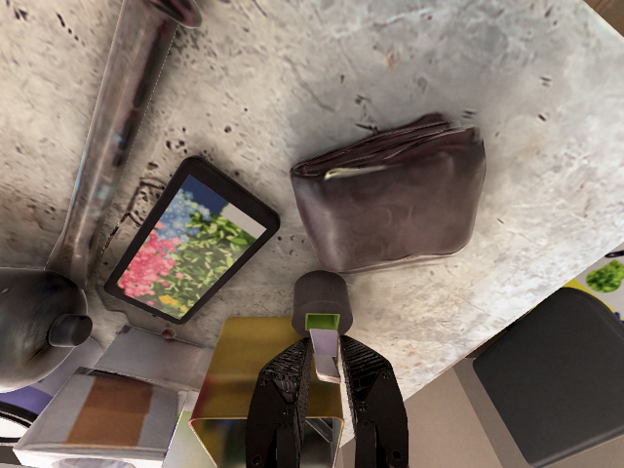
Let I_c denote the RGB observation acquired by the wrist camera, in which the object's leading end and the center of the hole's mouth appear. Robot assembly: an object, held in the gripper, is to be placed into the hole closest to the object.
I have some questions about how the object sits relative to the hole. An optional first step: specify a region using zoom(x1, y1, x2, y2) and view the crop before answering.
zoom(280, 290, 380, 390)
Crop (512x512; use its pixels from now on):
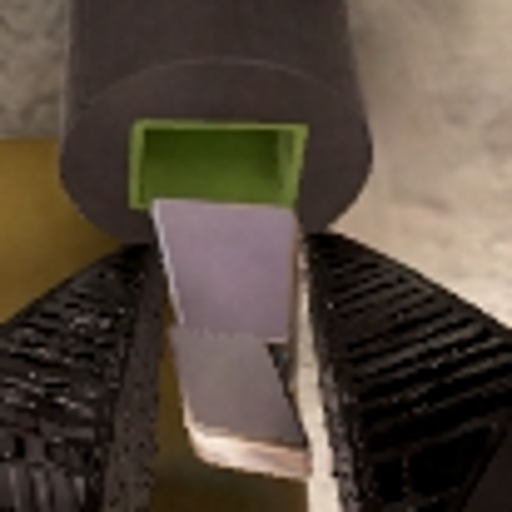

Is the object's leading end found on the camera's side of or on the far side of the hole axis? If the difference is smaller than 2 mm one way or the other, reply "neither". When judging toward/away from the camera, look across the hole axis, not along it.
camera's side

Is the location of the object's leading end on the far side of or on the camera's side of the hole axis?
camera's side

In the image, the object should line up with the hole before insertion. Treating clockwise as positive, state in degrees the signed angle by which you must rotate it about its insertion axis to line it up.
+8°

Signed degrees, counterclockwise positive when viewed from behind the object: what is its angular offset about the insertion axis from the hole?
+8

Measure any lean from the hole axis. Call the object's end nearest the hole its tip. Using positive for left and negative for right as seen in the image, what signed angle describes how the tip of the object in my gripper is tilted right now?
-8°

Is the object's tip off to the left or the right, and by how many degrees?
The right, 8°

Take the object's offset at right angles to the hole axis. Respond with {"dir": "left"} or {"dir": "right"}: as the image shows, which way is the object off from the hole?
{"dir": "right"}

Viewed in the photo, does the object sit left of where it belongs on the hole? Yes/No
No

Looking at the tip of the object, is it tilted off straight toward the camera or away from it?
Toward
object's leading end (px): [228, 227]
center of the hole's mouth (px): [215, 168]
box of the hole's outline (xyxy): [138, 126, 296, 207]
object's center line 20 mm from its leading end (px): [216, 361]
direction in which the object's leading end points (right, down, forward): [0.13, -0.67, 0.73]
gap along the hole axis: 13.5 mm
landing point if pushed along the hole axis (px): [224, 154]
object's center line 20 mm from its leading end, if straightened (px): [236, 351]
